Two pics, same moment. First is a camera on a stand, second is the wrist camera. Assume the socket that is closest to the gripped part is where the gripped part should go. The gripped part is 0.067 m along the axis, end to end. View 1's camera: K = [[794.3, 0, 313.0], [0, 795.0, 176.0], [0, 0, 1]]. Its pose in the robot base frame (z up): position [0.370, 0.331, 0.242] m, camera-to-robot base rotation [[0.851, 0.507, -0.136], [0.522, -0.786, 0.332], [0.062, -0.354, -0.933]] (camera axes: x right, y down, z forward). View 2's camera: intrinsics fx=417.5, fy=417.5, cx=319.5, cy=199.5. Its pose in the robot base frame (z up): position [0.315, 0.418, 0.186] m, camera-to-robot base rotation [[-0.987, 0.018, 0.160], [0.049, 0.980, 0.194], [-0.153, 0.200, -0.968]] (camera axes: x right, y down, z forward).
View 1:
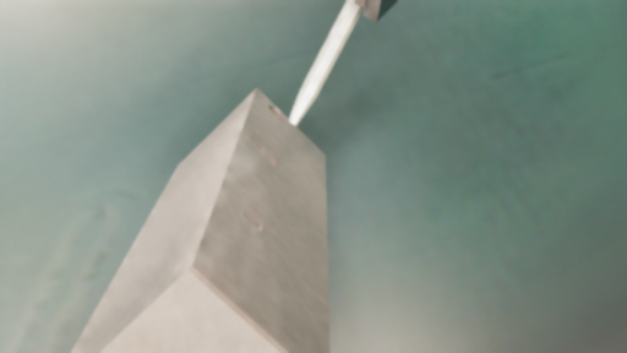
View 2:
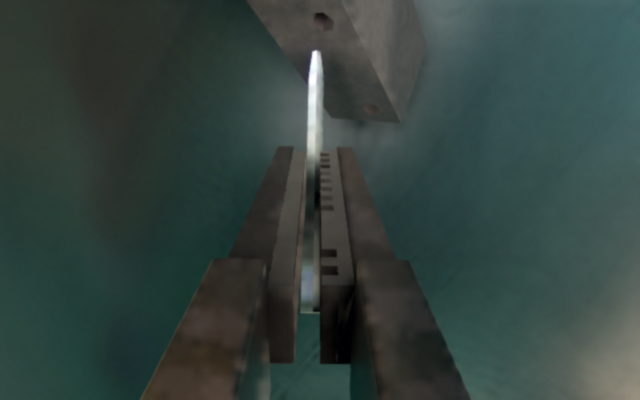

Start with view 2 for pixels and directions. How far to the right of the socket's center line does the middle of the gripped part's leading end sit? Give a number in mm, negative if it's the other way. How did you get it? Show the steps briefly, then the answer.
Leading end at (316, 53), socket at (322, 22)
Gap along the axis ≈ 9.7 mm
Pushed straight in, it lands at (328, 24)
Its miss has a component of 6.0 px to the right
Scale that way ≈ 3.71 px/mm
Offset = 6.0 / 3.71 = 1.6 mm
So: 1.6

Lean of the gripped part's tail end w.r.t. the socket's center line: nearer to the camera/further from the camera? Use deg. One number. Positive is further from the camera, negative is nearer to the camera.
-6

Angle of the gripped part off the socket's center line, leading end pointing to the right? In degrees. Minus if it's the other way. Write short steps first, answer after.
Leading end at (316, 53)
50 mm back along its center line: (313, 236)
If it were straight, that would be at (245, 225)
The difference has a component of 65.3 px to the right
At about 4.28 px/mm, that's 65.3 / 4.28 = 15.3 mm
Its tail end leans asin(15.3 / 50) = 18° that way, so its leading end points to the left
So: -18
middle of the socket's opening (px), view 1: (267, 155)
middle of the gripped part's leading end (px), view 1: (292, 123)
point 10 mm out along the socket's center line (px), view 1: (297, 127)
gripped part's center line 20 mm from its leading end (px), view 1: (332, 48)
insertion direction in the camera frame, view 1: [-0.71, 0.66, 0.22]
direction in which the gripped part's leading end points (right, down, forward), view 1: [-0.47, 0.87, 0.16]
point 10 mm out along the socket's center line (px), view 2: (310, 51)
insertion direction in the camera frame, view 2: [0.33, -0.91, 0.26]
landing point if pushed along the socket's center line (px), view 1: (263, 150)
